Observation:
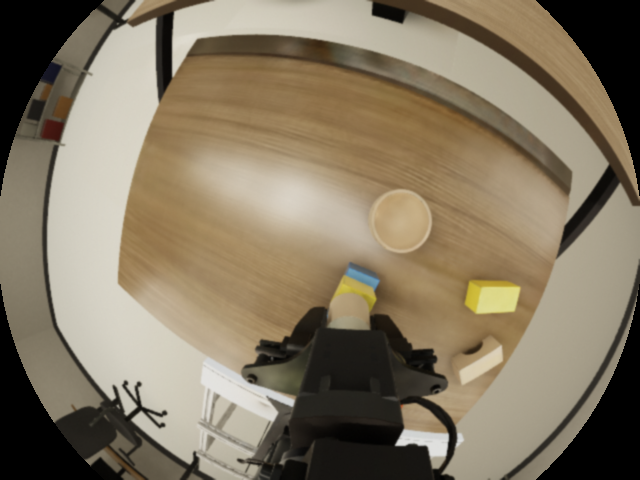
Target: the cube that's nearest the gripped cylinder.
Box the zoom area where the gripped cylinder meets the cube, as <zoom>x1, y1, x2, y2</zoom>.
<zoom>300, 250, 400, 350</zoom>
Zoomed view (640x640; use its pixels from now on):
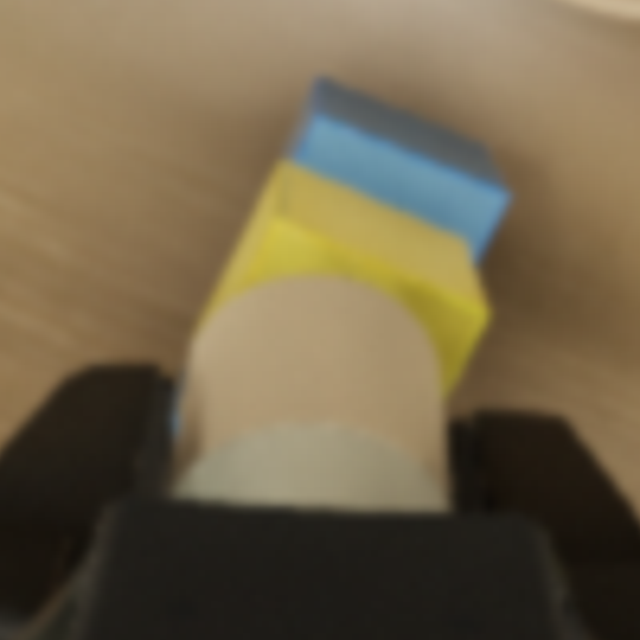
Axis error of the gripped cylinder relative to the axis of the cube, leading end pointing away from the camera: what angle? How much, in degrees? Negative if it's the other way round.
-11
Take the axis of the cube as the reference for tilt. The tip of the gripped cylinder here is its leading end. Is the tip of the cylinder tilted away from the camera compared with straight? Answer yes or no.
no
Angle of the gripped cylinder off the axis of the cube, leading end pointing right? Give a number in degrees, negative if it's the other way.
0
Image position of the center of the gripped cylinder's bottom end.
(312, 379)
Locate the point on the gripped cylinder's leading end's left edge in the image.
(186, 378)
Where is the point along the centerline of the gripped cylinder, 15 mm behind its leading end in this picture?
(309, 454)
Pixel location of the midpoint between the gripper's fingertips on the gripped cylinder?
(309, 455)
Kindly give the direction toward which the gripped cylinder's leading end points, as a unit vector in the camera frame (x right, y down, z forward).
[0.13, -0.28, 0.95]
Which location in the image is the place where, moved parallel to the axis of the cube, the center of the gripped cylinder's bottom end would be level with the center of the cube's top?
(313, 367)
